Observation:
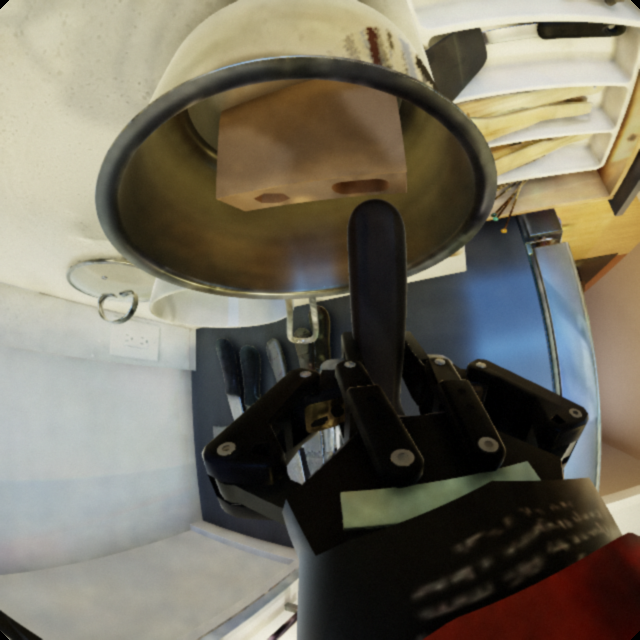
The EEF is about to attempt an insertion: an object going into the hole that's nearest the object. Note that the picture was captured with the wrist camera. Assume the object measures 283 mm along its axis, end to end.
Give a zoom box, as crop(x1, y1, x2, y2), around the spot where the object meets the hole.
crop(250, 80, 530, 360)
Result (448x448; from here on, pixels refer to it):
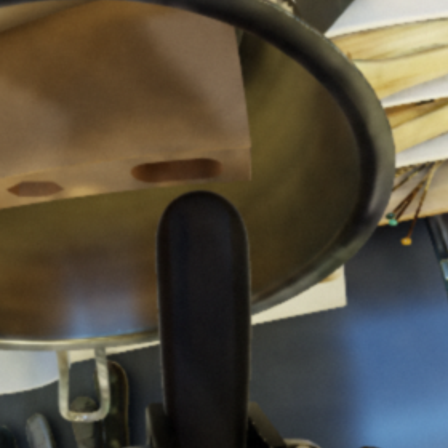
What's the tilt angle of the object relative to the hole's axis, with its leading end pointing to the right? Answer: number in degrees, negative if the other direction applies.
0
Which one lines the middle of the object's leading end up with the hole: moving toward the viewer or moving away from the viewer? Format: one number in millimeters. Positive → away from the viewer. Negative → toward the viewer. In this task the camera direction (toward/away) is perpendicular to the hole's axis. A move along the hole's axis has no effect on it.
+2.2
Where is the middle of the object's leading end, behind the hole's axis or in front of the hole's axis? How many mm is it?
In front, 2.2 mm
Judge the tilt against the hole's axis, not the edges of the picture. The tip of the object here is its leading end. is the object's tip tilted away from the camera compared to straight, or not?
no
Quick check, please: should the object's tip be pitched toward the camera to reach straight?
No
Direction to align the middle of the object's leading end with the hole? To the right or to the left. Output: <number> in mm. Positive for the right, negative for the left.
-6.6
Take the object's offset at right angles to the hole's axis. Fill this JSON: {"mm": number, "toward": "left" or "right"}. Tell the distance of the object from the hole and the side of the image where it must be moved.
{"mm": 6.6, "toward": "left"}
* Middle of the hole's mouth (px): [177, 171]
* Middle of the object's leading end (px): [198, 191]
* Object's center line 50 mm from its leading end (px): [206, 344]
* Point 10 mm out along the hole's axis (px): [179, 199]
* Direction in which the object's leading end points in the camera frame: [-0.05, -0.98, -0.17]
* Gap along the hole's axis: 8.1 mm
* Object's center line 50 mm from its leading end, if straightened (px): [207, 345]
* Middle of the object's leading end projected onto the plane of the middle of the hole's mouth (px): [197, 167]
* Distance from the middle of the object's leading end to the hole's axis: 6.9 mm
